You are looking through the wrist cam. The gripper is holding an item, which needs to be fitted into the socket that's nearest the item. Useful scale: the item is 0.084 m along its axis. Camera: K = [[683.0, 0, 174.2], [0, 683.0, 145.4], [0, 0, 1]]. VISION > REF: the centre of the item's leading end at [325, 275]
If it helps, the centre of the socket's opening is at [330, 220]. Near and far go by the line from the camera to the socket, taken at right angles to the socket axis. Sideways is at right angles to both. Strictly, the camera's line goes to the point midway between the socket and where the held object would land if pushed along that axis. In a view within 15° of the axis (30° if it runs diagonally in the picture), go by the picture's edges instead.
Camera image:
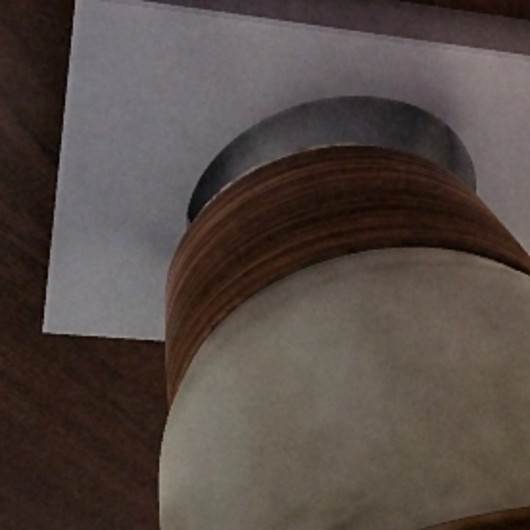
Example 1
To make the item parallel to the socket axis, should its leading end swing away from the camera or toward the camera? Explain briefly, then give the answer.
If it were straight, the item would be seen about 48° from end-on
It's seen about 40° from end-on
Its back end leans 48 - 40 = 8° toward the camera, so its leading end points away from the camera
Final answer: toward
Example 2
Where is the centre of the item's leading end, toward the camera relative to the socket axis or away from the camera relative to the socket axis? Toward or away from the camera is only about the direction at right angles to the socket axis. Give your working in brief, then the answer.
Leading end at [325, 275], socket at [330, 220]
Gap along the axis ≈ 24.1 mm
Pushed straight in, it lands at [301, 203]
Its miss has a component of 25.6 px toward the camera
Scale that way ≈ 3.02 px/mm
Offset = 25.6 / 3.02 = 8.5 mm
Final answer: toward
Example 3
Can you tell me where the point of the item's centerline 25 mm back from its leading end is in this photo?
[357, 361]
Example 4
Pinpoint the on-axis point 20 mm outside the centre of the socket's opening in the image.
[352, 279]
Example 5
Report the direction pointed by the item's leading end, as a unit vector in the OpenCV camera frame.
[-0.04, -0.45, 0.89]
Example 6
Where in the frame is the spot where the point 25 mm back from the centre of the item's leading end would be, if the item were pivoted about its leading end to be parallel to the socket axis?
[357, 374]
